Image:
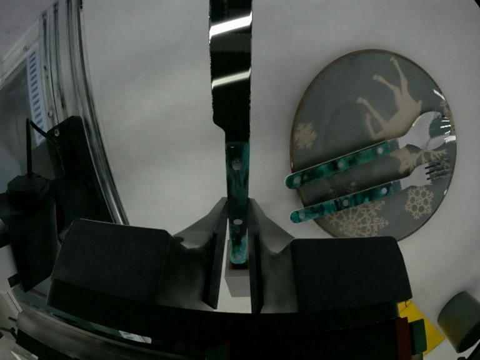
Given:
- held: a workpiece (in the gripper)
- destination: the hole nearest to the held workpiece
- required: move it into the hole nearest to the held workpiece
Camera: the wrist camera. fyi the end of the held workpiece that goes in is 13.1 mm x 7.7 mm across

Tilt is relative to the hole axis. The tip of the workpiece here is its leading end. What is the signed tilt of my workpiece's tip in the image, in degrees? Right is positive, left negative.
-6°
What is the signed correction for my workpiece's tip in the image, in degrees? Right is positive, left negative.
6°
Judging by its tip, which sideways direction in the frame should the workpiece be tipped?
Right
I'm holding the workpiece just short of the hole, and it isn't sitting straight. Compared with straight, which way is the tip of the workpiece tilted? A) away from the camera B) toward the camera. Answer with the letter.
A
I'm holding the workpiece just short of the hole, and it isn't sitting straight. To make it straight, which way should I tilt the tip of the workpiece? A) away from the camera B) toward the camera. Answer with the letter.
B
